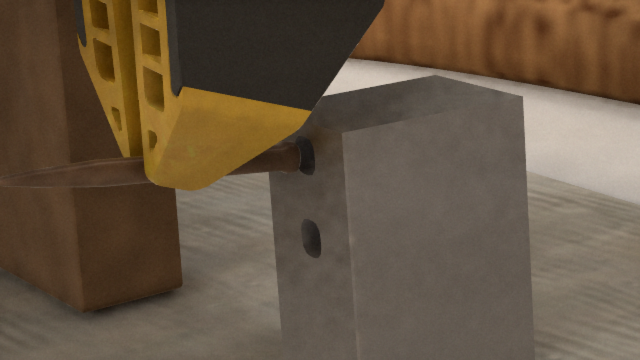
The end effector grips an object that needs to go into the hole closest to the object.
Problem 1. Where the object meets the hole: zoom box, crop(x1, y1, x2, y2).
crop(240, 100, 350, 210)
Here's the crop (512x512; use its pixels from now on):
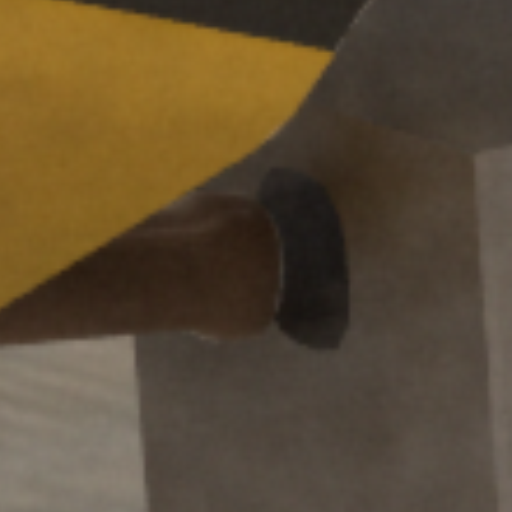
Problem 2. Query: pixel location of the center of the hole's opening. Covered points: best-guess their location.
(302, 259)
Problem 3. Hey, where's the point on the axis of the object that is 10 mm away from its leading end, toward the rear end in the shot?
(96, 276)
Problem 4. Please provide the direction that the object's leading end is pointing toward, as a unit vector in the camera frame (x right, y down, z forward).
[0.87, -0.08, 0.48]
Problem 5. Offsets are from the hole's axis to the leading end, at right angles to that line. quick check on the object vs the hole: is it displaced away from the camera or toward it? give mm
away from the camera, 1.8 mm
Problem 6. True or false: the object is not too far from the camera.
False
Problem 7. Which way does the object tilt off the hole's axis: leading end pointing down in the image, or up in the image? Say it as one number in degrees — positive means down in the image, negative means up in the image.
6
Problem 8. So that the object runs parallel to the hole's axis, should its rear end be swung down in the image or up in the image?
down
